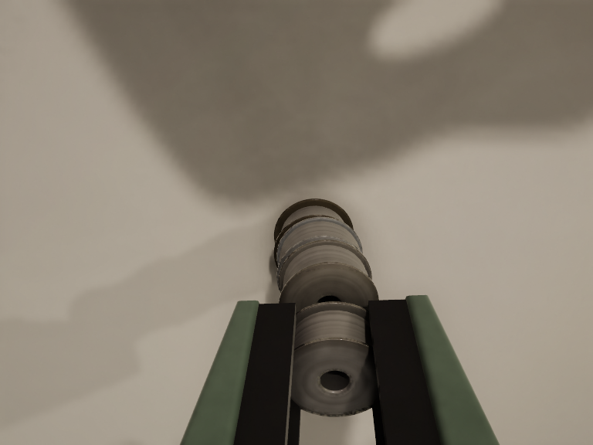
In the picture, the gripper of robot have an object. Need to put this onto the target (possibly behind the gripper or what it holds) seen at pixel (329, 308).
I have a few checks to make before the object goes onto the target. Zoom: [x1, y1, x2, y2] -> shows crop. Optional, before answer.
[210, 190, 420, 400]
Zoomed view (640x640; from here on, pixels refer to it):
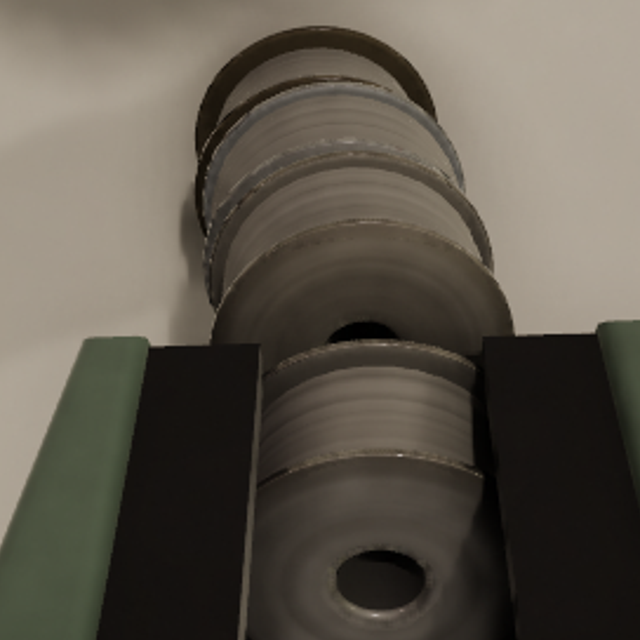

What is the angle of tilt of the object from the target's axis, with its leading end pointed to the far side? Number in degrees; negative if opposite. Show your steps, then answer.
Leading end at [376, 453]
10 mm back along its center line: [379, 564]
If it were straight, that would be at [390, 552]
The difference has a component of 11.9 px to the far side
At about 12.02 px/mm, that's 11.9 / 12.02 = 1.0 mm
Its tail end leans asin(1.0 / 10) = 6° that way, so its leading end points to the near side
Answer: -6

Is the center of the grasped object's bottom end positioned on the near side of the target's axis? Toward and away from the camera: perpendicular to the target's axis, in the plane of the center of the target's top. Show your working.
Leading end at [376, 453], target at [363, 359]
Gap along the axis ≈ 5.7 mm
Pushed straight on, it lands at [368, 403]
Its miss has a component of 44.1 px to the far side
Scale that way ≈ 11.38 px/mm
Offset = 44.1 / 11.38 = 3.9 mm
Answer: no

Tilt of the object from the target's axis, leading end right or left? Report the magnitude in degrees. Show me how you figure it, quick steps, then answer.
Leading end at [376, 453]
10 mm back along its center line: [379, 564]
If it were straight, that would be at [390, 552]
The difference has a component of 12.7 px left
At about 15.6 px/mm, that's 12.7 / 15.6 = 0.8 mm
Its tail end leans asin(0.8 / 10) = 5° that way, so its leading end points right
Answer: right, 5 degrees

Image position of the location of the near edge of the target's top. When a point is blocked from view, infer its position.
[344, 227]

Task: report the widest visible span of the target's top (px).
308 px

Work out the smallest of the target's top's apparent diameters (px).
254 px

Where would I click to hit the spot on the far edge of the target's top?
[381, 481]

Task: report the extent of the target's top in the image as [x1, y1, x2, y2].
[210, 226, 517, 482]

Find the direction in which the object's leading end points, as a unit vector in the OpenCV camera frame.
[0.03, -0.54, 0.84]

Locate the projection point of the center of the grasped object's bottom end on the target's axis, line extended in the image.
[370, 408]
